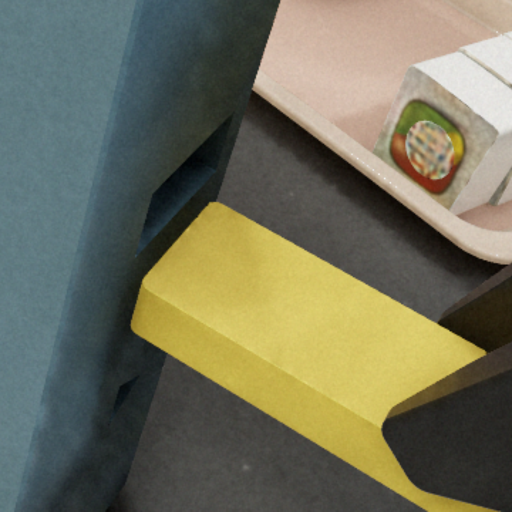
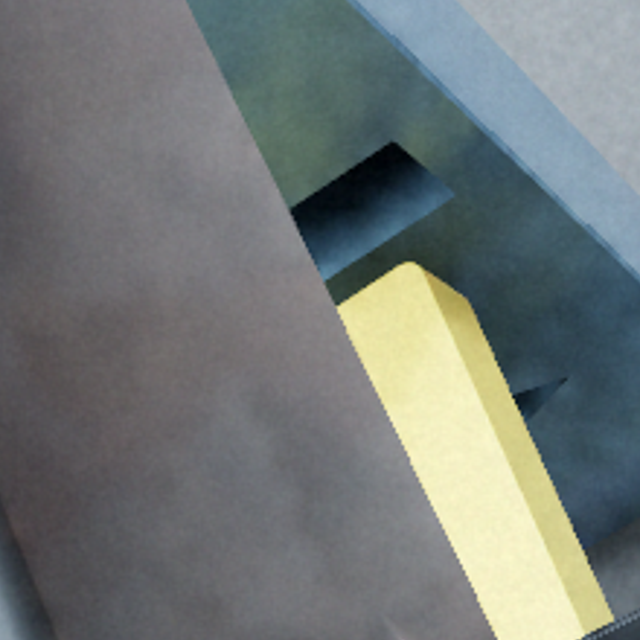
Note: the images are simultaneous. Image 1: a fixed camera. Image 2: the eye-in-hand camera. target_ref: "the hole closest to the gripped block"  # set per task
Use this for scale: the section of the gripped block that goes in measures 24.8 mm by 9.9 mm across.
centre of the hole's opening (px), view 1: (186, 181)
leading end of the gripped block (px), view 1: (169, 260)
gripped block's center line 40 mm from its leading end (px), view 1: (400, 393)
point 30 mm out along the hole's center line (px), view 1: (361, 273)
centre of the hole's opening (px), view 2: (299, 251)
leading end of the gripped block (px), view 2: (333, 338)
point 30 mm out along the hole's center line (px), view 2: (422, 539)
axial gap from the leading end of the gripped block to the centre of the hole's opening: 2 mm
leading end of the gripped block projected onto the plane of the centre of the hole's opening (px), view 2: (325, 318)
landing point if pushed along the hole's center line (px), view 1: (156, 252)

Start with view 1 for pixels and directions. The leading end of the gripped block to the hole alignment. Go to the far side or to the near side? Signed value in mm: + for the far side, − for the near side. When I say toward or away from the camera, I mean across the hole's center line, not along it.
-5

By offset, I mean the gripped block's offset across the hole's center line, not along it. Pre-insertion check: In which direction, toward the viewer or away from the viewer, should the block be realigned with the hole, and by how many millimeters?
Toward the viewer, 5 mm

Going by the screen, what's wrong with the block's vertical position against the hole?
It's low

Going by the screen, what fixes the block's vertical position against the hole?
Bring it higher

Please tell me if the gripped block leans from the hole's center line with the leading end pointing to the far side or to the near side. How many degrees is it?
0°

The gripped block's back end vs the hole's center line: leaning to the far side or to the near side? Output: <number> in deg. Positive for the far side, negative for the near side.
0

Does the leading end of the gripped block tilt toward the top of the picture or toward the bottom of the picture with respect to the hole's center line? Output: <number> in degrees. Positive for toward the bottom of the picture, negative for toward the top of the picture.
-1
